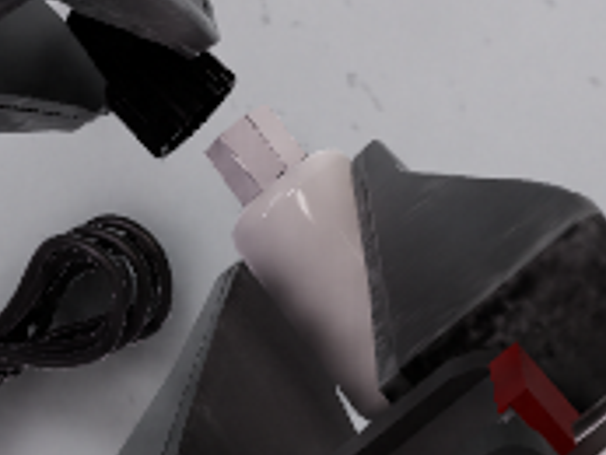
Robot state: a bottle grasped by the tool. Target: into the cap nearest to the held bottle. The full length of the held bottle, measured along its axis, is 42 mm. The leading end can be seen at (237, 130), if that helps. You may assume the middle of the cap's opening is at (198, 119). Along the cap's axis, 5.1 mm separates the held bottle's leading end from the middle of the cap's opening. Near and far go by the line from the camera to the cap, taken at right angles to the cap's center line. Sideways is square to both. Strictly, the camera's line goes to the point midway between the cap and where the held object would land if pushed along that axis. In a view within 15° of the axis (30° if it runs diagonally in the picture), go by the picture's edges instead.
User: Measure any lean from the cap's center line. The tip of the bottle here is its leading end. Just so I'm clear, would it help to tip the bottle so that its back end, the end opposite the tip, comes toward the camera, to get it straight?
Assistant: No

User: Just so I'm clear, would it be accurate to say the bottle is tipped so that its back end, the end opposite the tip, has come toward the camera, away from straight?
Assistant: Yes

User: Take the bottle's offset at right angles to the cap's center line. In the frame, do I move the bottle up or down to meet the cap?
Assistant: down

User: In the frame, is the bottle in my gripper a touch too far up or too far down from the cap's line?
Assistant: up

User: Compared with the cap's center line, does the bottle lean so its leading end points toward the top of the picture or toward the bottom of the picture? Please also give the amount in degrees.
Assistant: Up, 8°

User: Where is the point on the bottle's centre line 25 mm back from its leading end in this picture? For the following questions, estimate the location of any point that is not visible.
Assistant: (348, 274)

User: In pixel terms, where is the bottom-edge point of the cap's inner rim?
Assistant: (165, 154)

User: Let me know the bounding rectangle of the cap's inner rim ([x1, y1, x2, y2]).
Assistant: [164, 85, 232, 154]

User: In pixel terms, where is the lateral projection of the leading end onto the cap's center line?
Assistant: (224, 144)

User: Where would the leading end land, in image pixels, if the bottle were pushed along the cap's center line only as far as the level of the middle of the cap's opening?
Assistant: (212, 105)

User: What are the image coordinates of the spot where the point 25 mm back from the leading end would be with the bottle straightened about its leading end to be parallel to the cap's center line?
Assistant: (366, 258)
